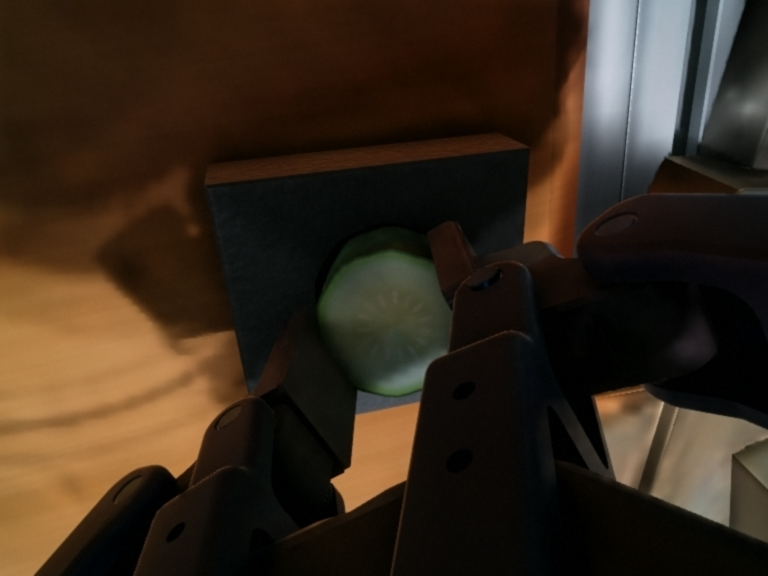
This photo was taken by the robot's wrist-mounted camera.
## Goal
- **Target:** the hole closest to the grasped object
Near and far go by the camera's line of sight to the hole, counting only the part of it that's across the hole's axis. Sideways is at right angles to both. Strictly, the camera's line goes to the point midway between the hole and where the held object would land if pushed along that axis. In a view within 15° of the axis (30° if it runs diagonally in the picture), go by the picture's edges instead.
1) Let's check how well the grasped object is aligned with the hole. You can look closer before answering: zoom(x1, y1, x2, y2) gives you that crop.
zoom(250, 110, 570, 430)
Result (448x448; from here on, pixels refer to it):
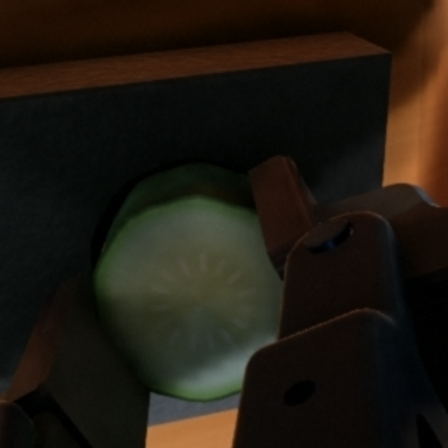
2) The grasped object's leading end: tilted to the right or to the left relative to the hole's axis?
Right
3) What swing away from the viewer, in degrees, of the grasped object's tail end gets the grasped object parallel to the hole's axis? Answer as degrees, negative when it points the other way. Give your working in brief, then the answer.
Leading end at [203, 258]
10 mm back along its center line: [202, 279]
If it were straight, that would be at [218, 285]
The difference has a component of 10.8 px toward the viewer
At about 4.91 px/mm, that's 10.8 / 4.91 = 2.2 mm
Its tail end leans asin(2.2 / 10) = 13° that way, so its leading end points away from the viewer
So: 13
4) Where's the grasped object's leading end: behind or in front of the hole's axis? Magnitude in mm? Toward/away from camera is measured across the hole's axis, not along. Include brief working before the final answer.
Leading end at [203, 258], hole at [192, 256]
Gap along the axis ≈ 6.7 mm
Pushed straight in, it lands at [194, 242]
Its miss has a component of 11.1 px toward the viewer
Scale that way ≈ 4.51 px/mm
Offset = 11.1 / 4.51 = 2.5 mm
So: In front, 2.5 mm
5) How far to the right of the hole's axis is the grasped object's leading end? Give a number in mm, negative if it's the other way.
1.4
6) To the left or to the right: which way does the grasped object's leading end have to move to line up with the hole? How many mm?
Left, 1.4 mm
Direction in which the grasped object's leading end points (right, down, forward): [0.03, -0.35, 0.94]
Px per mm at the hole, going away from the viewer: 4.5
